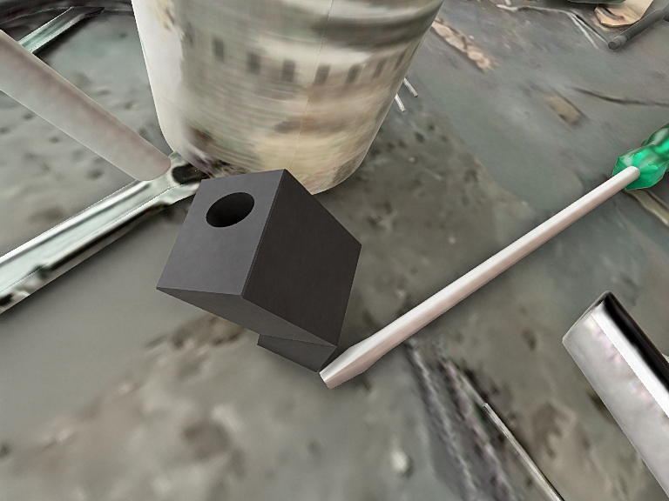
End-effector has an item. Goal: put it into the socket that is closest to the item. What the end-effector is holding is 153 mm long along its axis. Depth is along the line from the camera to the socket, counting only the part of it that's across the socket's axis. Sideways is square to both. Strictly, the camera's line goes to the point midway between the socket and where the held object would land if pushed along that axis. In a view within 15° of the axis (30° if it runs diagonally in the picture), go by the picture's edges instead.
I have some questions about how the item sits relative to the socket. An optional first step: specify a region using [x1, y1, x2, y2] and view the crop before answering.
[0, 0, 380, 380]
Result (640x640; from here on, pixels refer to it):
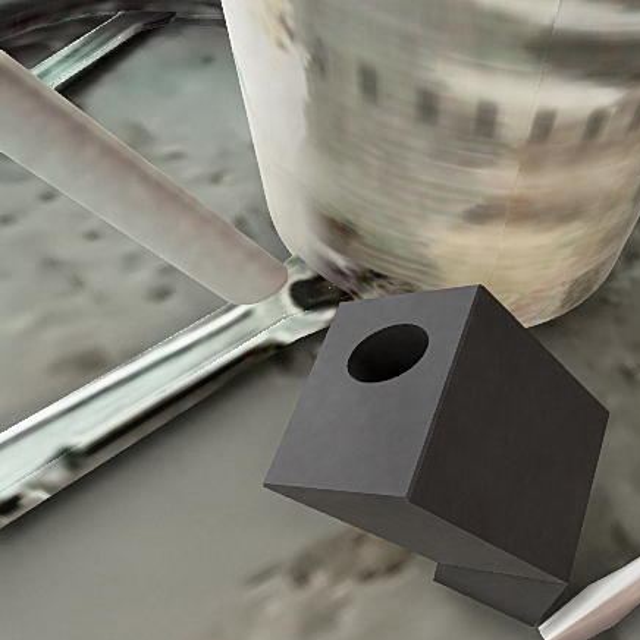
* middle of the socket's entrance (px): (386, 353)
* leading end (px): (261, 287)
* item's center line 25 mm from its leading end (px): (70, 152)
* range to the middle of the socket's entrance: 11.2 cm
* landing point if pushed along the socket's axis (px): (369, 363)
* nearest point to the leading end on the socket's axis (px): (279, 274)
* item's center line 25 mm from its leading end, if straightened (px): (70, 153)
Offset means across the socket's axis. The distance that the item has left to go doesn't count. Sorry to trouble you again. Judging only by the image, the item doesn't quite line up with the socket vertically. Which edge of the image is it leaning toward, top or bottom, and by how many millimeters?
Bottom, 2.9 mm
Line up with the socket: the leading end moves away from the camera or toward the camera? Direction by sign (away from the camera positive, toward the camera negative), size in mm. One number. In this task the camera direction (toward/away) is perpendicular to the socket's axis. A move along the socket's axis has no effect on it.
-1.9
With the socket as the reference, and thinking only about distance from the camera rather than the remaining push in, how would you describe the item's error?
Further from the camera than the target
